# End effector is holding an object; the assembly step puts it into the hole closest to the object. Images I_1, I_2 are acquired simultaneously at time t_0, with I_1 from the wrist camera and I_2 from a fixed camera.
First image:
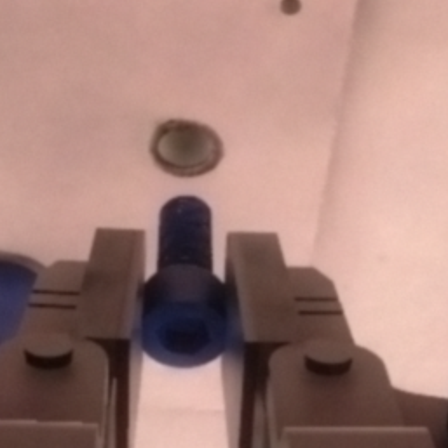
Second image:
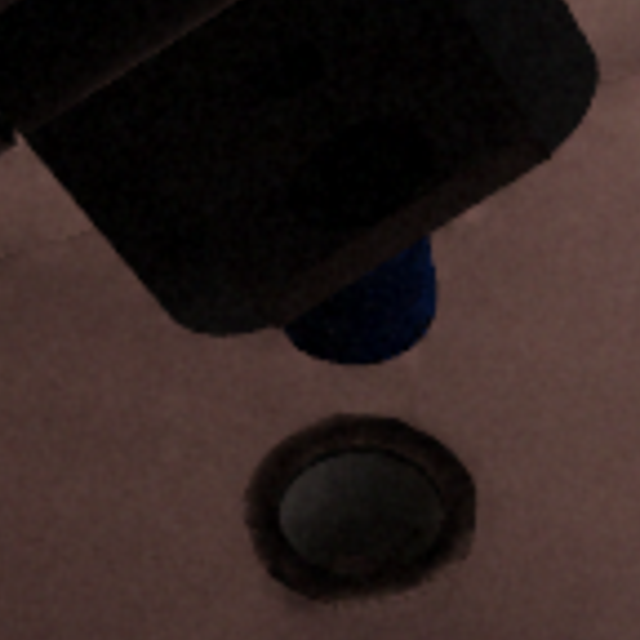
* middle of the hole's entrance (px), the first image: (184, 148)
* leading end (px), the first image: (185, 214)
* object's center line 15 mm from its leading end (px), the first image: (184, 275)
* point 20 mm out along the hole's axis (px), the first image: (182, 232)
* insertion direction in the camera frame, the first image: [0.03, -0.59, 0.81]
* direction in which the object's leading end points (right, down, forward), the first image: [0.02, -0.49, 0.87]
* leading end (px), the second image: (359, 308)
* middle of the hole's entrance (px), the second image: (361, 509)
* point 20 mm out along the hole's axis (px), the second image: (360, 261)
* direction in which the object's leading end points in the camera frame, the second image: [0.09, 0.54, 0.84]
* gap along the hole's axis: 0.0159 m
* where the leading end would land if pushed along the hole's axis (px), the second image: (359, 503)
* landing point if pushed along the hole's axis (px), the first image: (187, 149)
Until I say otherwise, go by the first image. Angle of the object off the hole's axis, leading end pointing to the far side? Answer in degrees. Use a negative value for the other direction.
7
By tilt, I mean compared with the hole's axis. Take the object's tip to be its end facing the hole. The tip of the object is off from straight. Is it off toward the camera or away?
away
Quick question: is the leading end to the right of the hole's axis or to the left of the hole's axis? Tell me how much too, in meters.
right, 0.0004 m
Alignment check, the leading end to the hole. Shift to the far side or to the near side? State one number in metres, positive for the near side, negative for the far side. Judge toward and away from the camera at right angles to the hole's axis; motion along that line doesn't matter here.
0.0001
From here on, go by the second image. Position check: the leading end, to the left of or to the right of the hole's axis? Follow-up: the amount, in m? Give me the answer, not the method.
left, 0.0001 m
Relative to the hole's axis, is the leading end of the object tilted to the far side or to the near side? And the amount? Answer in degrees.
far side, 2°
